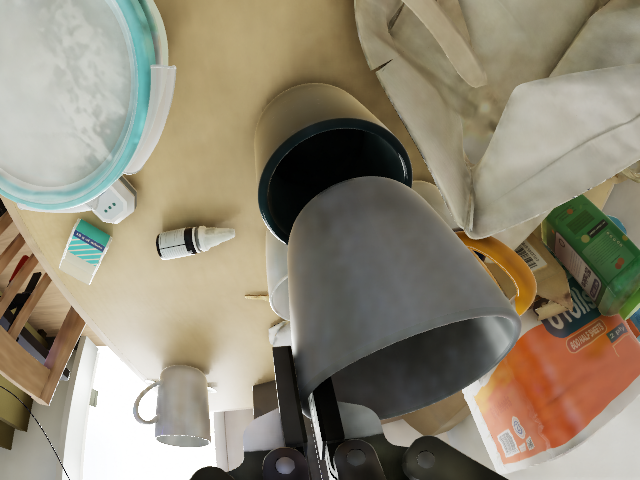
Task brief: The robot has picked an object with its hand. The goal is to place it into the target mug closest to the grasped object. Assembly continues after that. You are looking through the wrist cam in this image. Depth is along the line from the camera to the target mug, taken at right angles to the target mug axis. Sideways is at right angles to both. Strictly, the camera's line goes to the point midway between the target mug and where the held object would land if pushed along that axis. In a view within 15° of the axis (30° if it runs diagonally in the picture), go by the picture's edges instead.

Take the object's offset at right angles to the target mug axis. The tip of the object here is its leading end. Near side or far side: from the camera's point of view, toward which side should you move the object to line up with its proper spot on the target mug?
Near side

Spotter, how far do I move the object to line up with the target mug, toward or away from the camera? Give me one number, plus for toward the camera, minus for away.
+7.8 mm

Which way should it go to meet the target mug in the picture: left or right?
Left

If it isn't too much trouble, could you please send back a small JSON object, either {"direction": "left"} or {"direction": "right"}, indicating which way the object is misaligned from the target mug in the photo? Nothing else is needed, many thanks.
{"direction": "right"}
